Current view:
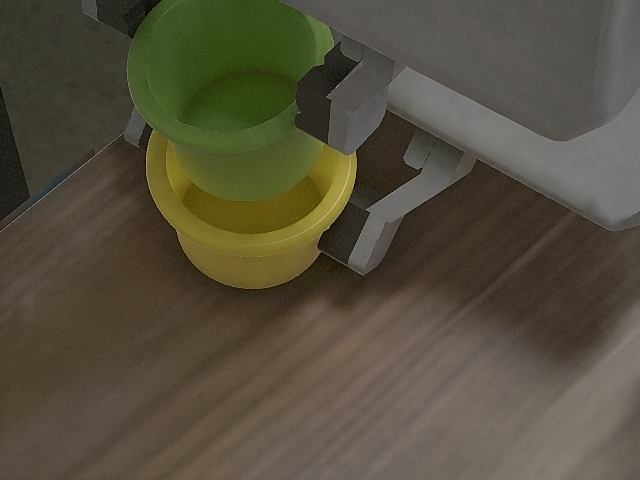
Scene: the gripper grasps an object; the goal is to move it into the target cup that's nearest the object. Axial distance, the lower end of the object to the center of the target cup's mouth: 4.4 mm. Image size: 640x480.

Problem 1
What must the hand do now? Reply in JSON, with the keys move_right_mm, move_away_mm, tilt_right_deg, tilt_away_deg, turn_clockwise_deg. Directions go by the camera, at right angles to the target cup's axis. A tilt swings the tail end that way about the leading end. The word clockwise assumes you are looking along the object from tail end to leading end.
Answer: {"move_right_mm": 0.1, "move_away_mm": -4.0, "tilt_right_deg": 7, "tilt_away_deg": -1, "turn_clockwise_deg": 0}

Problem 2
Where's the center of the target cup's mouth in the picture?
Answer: [251, 157]

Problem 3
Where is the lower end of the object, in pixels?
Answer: [250, 135]

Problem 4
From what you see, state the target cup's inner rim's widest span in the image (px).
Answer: 171 px

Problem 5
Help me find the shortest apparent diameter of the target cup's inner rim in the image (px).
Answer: 147 px

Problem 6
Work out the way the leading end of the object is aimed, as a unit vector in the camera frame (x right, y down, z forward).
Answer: [0.10, 0.46, 0.88]

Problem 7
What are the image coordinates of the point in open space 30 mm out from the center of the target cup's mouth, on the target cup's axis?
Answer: [249, 97]

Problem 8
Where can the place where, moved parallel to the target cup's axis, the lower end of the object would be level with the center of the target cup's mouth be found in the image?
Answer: [250, 143]

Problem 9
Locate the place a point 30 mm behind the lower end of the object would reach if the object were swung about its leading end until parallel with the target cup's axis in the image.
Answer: [248, 73]
